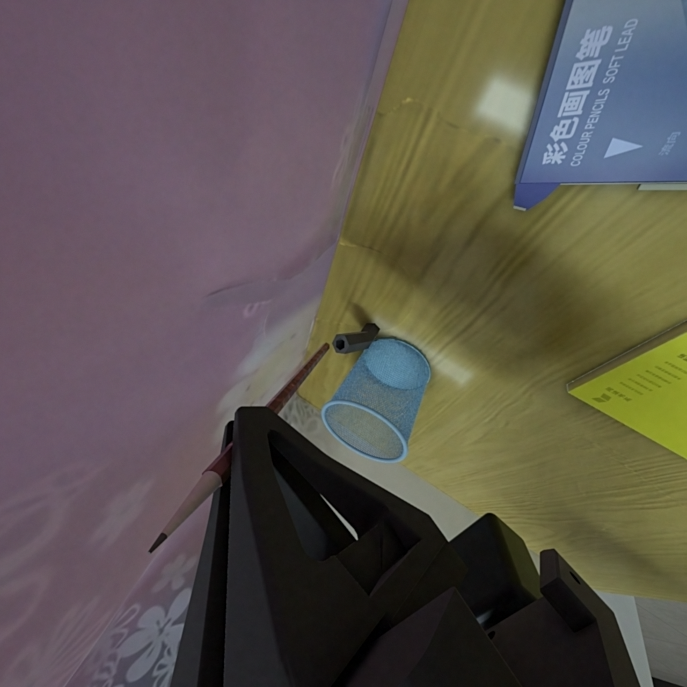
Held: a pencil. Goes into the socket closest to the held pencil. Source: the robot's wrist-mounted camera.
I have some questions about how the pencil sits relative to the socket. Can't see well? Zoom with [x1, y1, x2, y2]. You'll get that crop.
[270, 300, 370, 400]
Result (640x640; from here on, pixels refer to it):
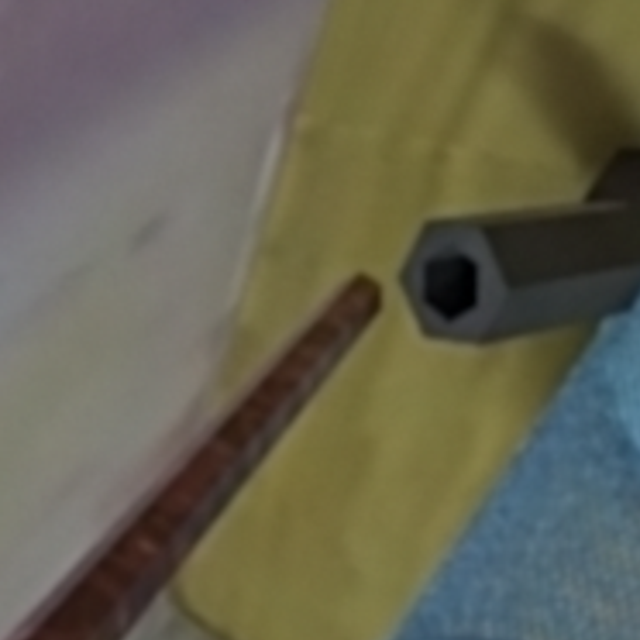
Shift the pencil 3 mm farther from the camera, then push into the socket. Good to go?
Not yet. That move goes the wrong way. Swing the pencil's back end 12 deg up in the image and 26 deg farther from the camera, pivoting on its leading end. Move the pencil 3 mm closer to the camera. Then slide it straight in.
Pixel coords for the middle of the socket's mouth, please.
(450, 283)
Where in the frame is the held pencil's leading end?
(361, 295)
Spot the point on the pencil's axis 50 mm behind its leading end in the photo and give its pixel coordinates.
(268, 404)
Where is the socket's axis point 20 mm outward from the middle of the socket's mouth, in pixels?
(364, 298)
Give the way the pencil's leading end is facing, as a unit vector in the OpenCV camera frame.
[0.15, -0.24, 0.96]
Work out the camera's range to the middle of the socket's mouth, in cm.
24.9 cm
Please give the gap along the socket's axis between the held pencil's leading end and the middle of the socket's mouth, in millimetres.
17 mm
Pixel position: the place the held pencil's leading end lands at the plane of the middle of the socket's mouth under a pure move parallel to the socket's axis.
(436, 282)
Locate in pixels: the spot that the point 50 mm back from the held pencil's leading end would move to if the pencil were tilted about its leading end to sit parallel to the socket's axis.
(88, 342)
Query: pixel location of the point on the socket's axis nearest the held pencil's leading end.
(376, 296)
